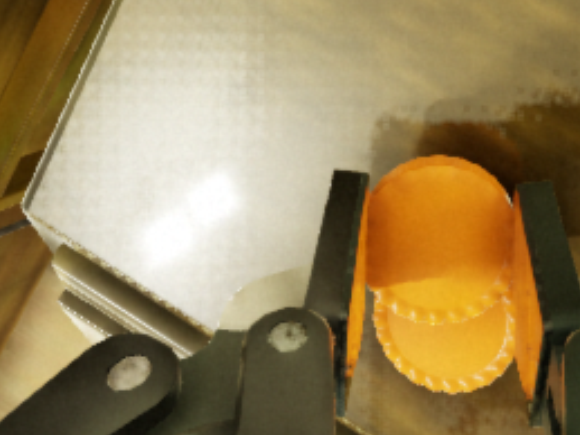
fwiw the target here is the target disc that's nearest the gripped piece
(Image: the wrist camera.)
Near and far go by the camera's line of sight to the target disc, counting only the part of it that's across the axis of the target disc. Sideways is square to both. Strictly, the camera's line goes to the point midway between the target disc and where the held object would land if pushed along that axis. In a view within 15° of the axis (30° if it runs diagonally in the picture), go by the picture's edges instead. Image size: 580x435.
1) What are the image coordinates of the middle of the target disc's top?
(445, 320)
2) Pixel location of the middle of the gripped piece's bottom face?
(438, 231)
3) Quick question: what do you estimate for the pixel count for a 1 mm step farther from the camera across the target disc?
4.5
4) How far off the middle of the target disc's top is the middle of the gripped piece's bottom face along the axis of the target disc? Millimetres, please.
6 mm
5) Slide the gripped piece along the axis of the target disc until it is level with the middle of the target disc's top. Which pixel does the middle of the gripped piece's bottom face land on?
(443, 220)
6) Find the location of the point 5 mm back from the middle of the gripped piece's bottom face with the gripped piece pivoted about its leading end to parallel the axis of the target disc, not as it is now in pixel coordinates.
(433, 241)
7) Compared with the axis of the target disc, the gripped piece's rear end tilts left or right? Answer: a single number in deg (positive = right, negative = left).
11
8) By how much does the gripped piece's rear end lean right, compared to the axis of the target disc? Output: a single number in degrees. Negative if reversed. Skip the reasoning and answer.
11
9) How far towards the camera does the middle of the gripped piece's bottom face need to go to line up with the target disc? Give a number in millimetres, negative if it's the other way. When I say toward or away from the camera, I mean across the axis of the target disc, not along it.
-20
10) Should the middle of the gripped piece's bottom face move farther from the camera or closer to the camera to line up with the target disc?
farther
